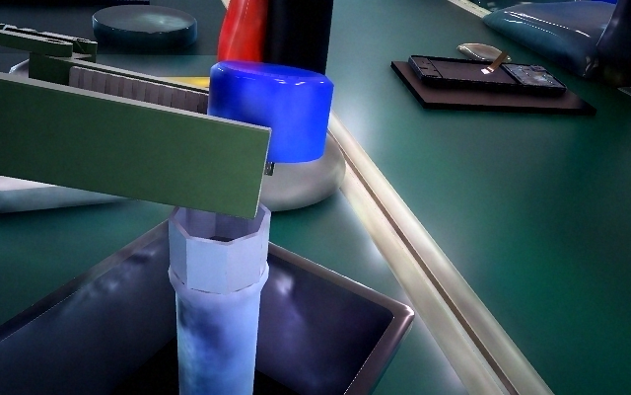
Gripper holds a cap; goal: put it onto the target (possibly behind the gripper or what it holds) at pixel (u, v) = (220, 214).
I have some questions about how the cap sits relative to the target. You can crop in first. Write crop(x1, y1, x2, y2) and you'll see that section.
crop(70, 10, 380, 320)
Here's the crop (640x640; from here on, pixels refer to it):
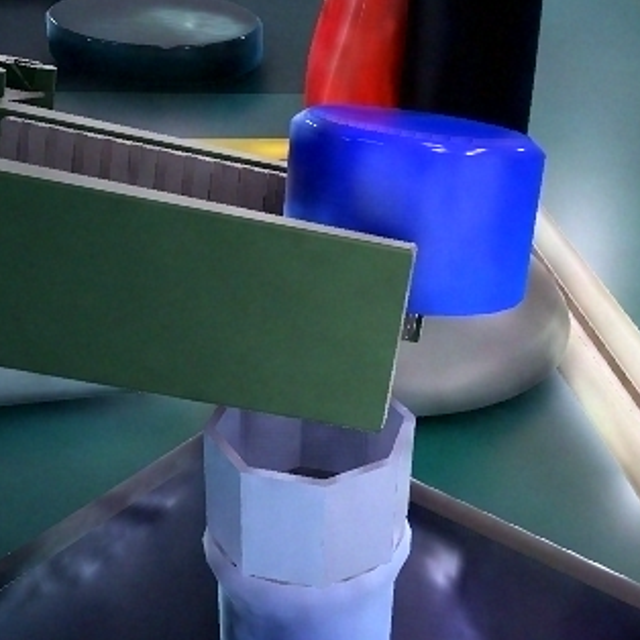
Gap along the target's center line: 1.66 cm
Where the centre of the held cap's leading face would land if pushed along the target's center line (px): (396, 378)
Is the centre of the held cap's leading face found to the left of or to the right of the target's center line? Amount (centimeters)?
1.18 cm right
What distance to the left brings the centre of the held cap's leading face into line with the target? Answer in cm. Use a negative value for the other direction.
1.18
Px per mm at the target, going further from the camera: 4.2
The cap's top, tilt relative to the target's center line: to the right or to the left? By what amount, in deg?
3 degrees right
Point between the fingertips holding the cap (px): (398, 296)
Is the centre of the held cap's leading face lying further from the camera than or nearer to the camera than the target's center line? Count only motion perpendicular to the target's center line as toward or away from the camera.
Further
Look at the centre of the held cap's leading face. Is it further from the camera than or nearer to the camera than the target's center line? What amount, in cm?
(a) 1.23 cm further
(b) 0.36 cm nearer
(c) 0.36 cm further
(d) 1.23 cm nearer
a
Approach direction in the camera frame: [-0.11, 0.84, 0.54]
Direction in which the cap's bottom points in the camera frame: [-0.14, 0.93, 0.33]
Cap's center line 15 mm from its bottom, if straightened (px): (410, 179)
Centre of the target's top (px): (311, 422)
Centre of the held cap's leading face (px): (403, 279)
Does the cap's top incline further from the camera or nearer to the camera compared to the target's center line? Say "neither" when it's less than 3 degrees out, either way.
Further
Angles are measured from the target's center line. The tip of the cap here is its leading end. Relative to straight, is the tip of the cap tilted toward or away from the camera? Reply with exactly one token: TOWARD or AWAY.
TOWARD
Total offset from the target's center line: 1.70 cm
